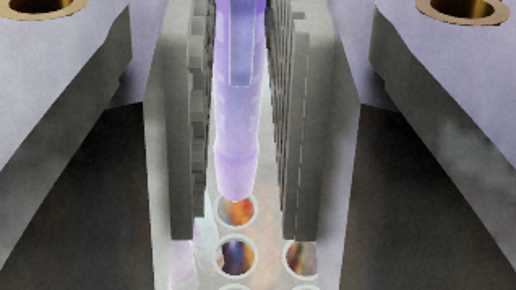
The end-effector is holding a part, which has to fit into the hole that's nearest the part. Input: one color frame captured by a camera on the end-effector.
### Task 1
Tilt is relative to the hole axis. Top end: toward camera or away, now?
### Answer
toward
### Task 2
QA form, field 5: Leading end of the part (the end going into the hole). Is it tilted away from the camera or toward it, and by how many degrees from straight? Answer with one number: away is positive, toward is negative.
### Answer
6°
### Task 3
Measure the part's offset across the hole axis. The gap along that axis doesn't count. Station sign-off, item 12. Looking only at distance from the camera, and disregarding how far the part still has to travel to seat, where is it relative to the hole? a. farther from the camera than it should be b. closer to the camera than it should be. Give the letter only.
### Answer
a
